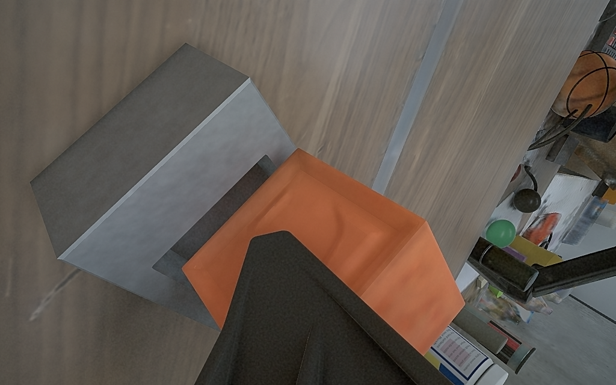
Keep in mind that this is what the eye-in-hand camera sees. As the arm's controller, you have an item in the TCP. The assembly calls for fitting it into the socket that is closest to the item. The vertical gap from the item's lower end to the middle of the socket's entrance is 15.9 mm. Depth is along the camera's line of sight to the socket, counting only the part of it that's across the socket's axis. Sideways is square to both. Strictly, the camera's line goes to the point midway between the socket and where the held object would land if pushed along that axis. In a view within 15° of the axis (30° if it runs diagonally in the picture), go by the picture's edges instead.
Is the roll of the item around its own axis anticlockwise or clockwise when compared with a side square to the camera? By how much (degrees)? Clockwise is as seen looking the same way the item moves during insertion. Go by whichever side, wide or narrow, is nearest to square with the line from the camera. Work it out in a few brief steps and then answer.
Across its leading end, its midline runs from x=231, y=300 to x=331, y=192
Square to the camera, that would run from x=231, y=300 to x=331, y=192
So it's rolled about 0°
Answer: 0 degrees
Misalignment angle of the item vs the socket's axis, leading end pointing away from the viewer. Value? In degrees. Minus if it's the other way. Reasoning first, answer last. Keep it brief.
If it were straight, the item would be seen about 53° from end-on
It's seen about 47° from end-on
Its tail end leans 53 - 47 = 6° toward the viewer, so its leading end points away from the viewer
Answer: +6
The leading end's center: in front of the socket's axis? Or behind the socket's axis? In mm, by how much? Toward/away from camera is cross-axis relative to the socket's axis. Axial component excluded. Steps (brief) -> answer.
Leading end at x=282, y=244, socket at x=249, y=242
Gap along the axis ≈ 15.9 mm
Pushed straight in, it lands at x=259, y=222
Its miss has a component of 7.6 px toward the viewer
Scale that way ≈ 1.66 px/mm
Offset = 7.6 / 1.66 = 4.6 mm
Answer: in front, 4.6 mm
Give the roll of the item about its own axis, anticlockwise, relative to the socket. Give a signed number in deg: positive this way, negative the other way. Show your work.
Across its leading end, its midline runs from x=231, y=300 to x=331, y=192
Matched to the socket, that would run from x=230, y=300 to x=331, y=192
So it's rolled about 0°
Answer: 0
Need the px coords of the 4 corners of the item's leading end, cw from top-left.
x=297, y=146, x=357, y=227, x=270, y=324, x=180, y=268
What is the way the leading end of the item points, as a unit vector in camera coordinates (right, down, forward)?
[-0.58, -0.40, 0.71]
